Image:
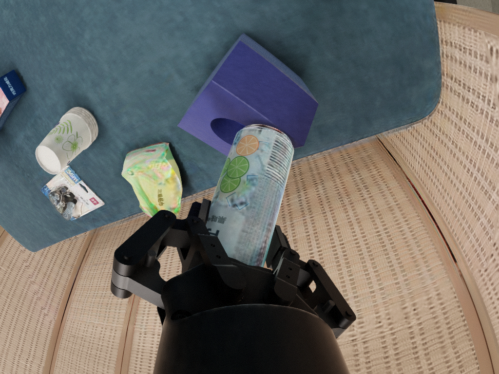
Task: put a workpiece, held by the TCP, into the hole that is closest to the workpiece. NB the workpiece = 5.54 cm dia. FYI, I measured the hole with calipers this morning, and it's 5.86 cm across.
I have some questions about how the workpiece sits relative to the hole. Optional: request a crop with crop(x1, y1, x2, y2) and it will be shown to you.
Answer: crop(170, 60, 410, 300)
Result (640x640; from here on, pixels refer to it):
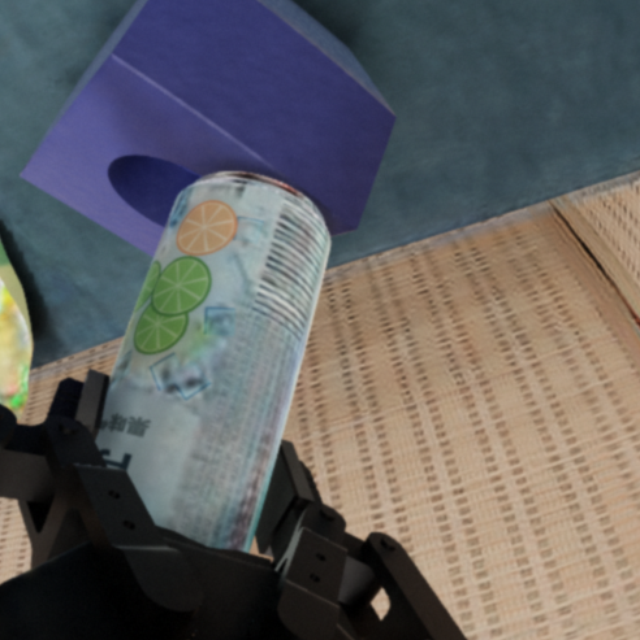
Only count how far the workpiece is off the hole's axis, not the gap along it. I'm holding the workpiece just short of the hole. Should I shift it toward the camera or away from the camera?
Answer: I should shift it away from the camera.
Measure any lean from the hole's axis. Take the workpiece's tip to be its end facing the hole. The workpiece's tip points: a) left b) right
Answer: a
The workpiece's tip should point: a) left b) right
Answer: b
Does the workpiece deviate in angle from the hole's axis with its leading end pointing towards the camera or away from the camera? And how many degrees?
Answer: away, 5 degrees
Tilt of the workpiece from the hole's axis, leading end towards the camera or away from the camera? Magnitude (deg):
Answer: away, 5 degrees
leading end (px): (255,214)
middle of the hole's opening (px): (175,201)
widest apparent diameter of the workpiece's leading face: 144 px
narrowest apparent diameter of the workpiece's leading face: 75 px
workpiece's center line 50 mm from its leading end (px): (215,344)
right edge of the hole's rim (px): (243,234)
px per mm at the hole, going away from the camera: 1.1
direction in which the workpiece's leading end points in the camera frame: [0.28, -0.90, 0.33]
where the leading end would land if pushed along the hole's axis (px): (259,205)
